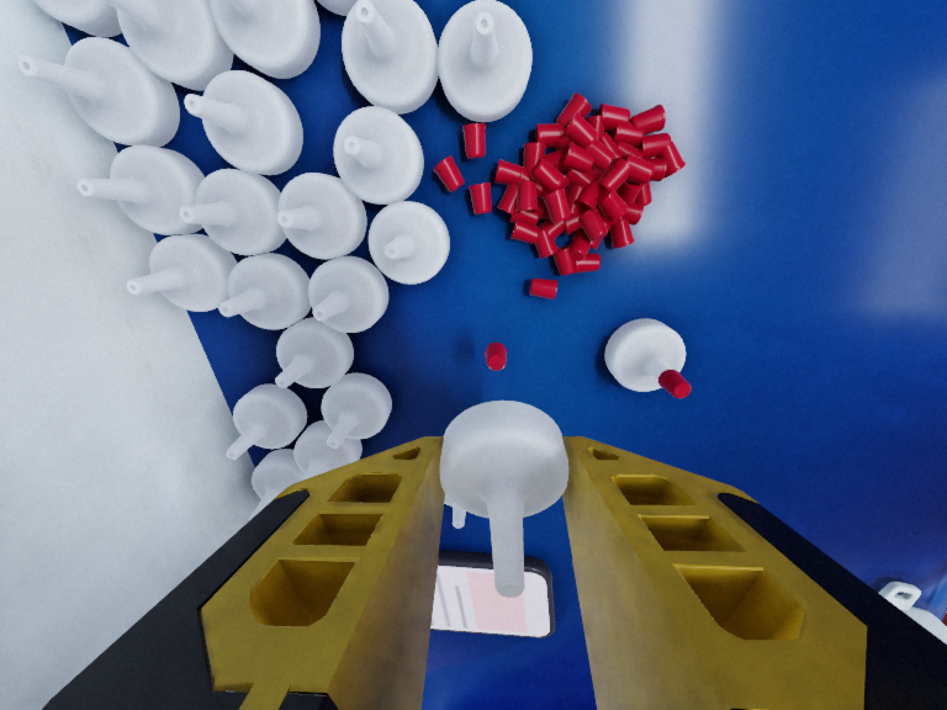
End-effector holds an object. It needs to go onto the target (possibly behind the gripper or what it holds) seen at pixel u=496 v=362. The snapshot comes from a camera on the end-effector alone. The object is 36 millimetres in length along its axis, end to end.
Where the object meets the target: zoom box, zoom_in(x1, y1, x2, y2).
zoom_in(360, 310, 660, 610)
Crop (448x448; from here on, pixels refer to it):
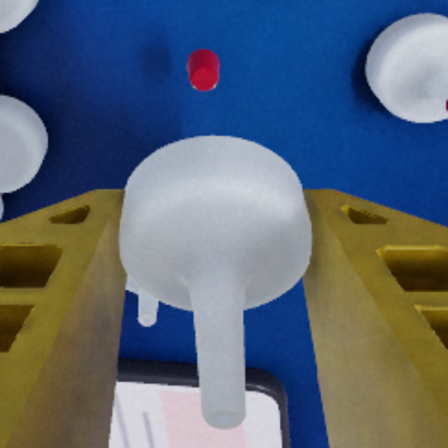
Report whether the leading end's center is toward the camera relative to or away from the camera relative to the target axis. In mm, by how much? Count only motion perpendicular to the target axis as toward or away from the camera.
away, 8.0 mm
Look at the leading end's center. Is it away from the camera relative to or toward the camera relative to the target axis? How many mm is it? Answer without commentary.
away, 8.0 mm
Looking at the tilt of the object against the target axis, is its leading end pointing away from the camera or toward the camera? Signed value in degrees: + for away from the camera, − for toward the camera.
-9
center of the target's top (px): (203, 79)
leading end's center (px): (212, 205)
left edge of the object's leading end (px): (123, 209)
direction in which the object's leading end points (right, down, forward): [0.03, -0.51, 0.86]
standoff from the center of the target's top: 39.1 mm
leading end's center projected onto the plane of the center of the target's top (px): (206, 109)
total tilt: 9°
